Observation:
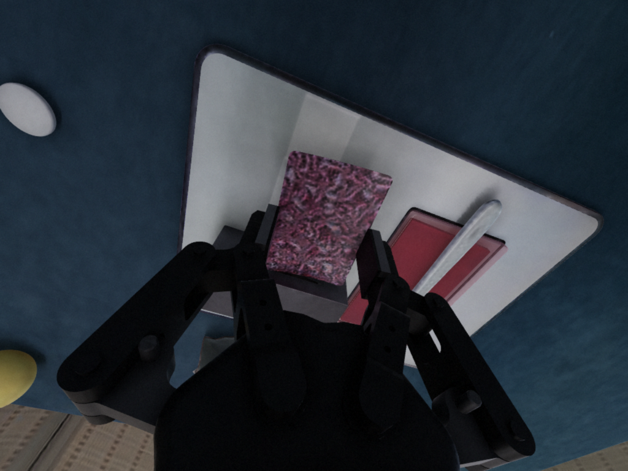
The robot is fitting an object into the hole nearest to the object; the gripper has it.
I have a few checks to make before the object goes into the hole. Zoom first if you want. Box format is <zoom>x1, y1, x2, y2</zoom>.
<zoom>190, 160, 400, 370</zoom>
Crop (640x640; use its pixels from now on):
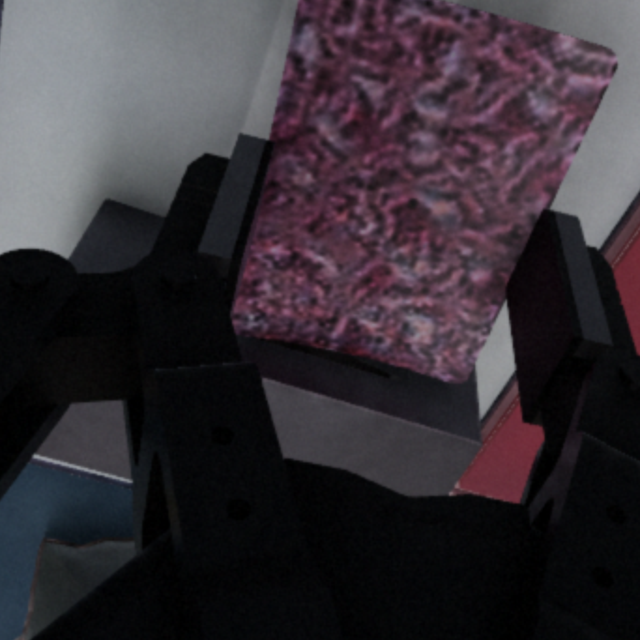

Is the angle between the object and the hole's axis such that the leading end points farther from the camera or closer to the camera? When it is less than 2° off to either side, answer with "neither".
Farther

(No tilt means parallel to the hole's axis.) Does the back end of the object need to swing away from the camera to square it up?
Yes

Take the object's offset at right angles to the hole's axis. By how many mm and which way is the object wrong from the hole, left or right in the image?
17.3 mm right

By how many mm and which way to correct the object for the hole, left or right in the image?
17.3 mm left

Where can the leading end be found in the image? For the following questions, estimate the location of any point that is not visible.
(348, 357)

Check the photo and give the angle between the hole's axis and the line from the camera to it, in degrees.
48°

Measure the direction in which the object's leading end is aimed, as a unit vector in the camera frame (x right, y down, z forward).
[-0.26, 0.77, 0.58]

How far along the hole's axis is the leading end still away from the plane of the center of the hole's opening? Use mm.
3.3 mm

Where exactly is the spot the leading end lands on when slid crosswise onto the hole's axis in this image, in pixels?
(278, 326)

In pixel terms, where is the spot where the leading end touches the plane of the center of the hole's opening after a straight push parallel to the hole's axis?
(343, 367)

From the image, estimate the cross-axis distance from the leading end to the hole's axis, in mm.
17.3 mm
